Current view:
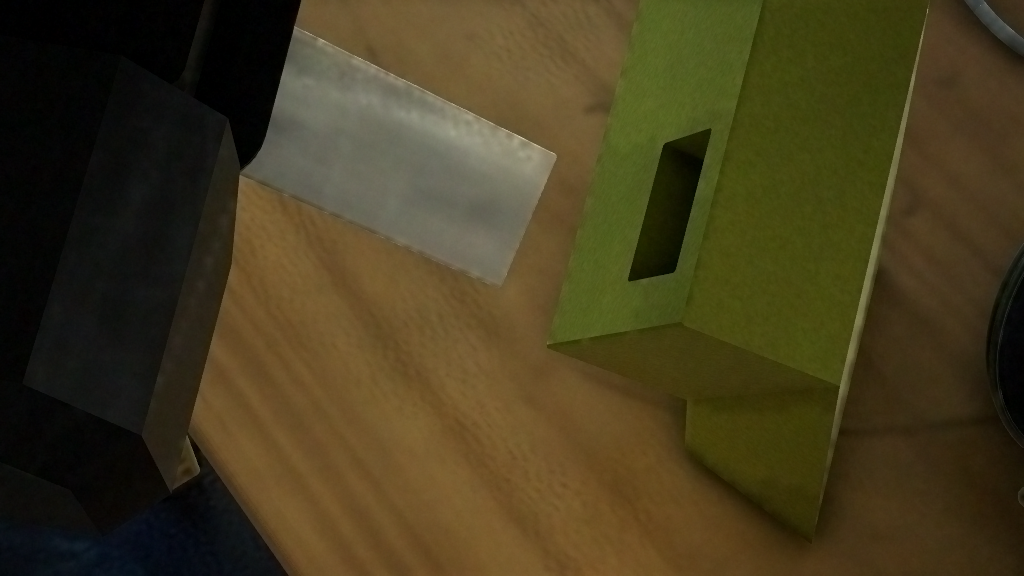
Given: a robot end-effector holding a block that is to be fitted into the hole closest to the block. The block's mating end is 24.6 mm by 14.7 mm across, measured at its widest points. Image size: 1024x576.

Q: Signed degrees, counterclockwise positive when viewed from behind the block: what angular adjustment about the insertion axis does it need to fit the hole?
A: +14
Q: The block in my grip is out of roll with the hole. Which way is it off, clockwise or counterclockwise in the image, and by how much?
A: Clockwise, by 14°.
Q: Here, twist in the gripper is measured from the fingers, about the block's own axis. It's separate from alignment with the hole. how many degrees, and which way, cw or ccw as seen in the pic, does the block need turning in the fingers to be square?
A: 25° ccw
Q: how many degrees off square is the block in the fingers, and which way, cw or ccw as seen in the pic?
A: 25° cw
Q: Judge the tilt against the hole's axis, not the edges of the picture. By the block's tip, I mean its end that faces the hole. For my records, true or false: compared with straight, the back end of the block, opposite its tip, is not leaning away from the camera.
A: True
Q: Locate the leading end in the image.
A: (511, 216)
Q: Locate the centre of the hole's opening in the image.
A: (669, 205)
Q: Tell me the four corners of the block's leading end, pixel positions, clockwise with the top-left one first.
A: (521, 145), (559, 154), (501, 289), (465, 275)
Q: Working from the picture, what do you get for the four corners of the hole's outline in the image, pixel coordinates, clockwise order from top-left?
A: (663, 143), (712, 126), (675, 272), (626, 282)
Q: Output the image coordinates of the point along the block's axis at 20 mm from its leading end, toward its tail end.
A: (413, 170)
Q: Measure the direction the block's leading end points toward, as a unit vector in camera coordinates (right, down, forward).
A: [0.81, 0.36, 0.46]
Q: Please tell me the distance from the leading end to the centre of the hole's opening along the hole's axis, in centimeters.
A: 2.70
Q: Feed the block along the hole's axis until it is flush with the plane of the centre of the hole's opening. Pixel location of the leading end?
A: (644, 269)
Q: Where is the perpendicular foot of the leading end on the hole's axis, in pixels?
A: (537, 150)
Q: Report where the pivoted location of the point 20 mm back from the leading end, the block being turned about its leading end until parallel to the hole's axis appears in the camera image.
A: (407, 174)
